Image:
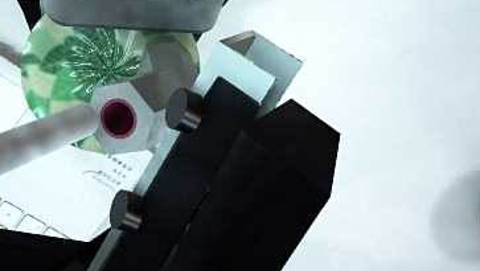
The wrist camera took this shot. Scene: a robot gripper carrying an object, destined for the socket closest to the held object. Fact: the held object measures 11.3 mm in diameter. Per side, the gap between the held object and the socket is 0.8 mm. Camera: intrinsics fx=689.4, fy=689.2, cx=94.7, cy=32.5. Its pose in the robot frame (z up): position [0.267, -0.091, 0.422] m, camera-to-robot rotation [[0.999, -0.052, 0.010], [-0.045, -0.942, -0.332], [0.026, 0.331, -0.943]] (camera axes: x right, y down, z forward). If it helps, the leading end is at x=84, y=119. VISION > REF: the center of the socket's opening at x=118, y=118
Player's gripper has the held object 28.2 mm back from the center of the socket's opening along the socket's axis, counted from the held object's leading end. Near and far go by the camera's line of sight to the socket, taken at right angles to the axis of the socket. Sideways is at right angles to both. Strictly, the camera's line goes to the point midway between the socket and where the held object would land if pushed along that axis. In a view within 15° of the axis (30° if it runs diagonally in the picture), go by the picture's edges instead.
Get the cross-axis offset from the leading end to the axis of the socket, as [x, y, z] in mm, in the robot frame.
[-1.1, -4.7, 0.8]

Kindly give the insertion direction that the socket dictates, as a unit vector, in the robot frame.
[0.49, -0.25, -0.83]

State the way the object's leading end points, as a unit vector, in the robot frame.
[0.50, -0.22, -0.84]

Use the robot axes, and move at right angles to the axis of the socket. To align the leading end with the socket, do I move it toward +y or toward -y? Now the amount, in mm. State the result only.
4.7 mm -y

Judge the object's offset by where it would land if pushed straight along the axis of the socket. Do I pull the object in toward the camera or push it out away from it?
Push it out away from the camera, 2.8 mm.

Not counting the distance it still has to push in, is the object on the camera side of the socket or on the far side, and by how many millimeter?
On the camera side, 2.8 mm.

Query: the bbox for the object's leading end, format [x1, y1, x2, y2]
[70, 103, 98, 135]

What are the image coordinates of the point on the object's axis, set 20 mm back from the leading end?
x=52, y=132

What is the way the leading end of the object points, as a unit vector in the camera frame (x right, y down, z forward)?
[0.49, -0.09, 0.87]

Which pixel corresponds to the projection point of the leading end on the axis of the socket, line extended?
x=81, y=133

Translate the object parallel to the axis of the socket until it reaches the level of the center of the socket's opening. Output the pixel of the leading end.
x=120, y=106
